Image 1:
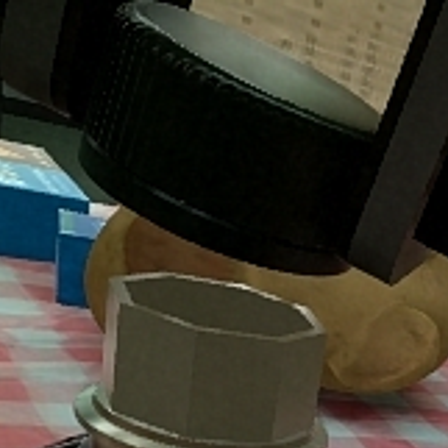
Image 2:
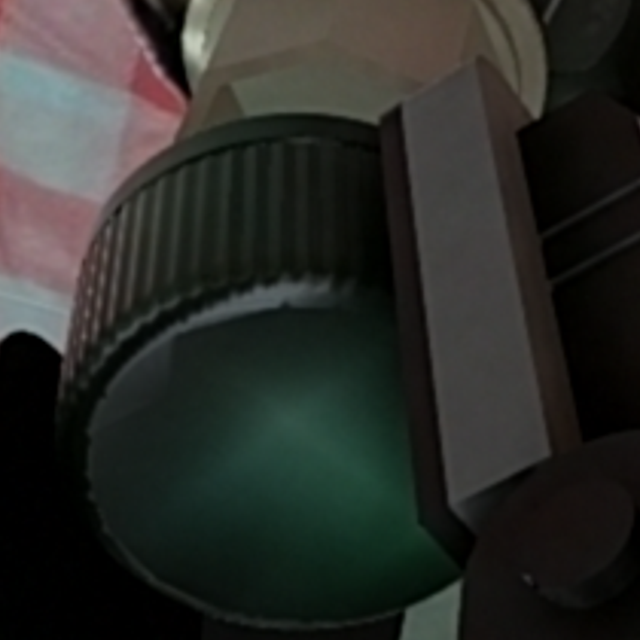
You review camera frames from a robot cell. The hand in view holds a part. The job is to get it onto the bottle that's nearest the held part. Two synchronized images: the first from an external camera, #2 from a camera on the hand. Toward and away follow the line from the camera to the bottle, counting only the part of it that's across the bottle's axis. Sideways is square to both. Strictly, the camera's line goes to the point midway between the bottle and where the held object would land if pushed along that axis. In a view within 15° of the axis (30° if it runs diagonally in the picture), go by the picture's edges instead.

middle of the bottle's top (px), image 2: [325, 184]
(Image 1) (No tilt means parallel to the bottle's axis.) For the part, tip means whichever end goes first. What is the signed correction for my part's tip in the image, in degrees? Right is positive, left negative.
9°
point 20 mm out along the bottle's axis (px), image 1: [241, 138]
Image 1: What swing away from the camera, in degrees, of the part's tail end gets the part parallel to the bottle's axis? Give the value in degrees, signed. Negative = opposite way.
8
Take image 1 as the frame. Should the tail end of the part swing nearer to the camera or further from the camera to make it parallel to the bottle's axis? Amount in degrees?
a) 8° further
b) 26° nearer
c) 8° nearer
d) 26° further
a
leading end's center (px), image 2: [297, 298]
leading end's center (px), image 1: [225, 210]
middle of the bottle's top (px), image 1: [222, 305]
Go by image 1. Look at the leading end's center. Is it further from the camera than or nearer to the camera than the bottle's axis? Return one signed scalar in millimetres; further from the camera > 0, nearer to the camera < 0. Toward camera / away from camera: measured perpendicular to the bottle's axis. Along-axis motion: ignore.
-0.9
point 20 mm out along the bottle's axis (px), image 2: [265, 367]
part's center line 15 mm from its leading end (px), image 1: [264, 89]
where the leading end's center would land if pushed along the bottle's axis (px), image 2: [329, 197]
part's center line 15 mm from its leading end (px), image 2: [297, 445]
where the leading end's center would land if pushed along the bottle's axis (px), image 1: [215, 305]
